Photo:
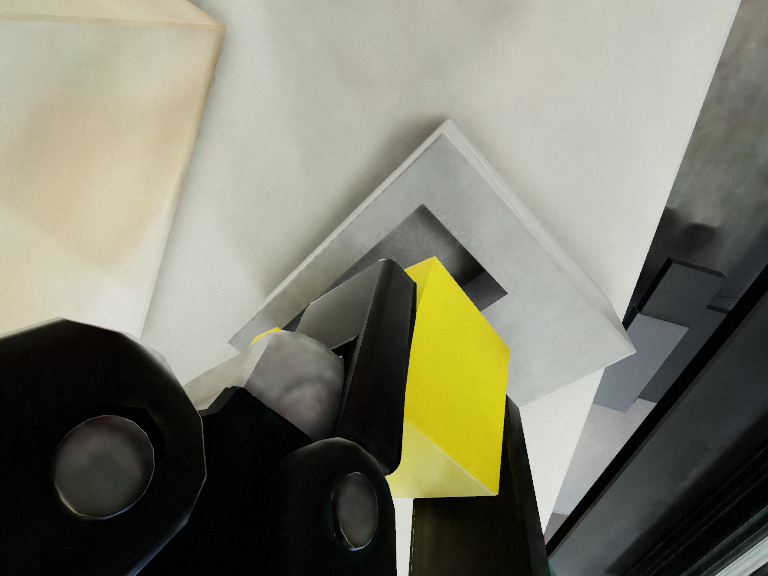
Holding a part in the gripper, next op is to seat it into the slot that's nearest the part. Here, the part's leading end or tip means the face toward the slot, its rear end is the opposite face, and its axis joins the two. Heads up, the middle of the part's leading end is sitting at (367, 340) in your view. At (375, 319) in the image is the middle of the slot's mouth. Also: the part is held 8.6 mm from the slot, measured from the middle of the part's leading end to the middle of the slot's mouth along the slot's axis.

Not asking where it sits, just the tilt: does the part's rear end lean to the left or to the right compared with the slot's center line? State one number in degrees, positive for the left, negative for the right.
0
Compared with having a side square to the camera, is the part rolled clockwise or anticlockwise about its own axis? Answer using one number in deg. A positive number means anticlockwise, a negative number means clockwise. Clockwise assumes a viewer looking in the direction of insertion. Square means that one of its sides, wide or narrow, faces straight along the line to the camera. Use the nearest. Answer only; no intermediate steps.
-35
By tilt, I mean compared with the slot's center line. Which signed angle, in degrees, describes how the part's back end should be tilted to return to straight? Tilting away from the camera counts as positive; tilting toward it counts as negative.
-14°
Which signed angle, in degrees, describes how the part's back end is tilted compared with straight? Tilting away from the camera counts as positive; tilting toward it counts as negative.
+14°
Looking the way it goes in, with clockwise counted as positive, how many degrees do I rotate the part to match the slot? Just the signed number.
-9
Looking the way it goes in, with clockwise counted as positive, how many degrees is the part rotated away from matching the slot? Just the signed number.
+9
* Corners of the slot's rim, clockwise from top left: (268, 340), (422, 202), (508, 293), (341, 403)
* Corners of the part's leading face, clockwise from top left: (256, 335), (435, 253), (509, 347), (325, 394)
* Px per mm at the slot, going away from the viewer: 3.1
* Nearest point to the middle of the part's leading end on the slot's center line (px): (367, 339)
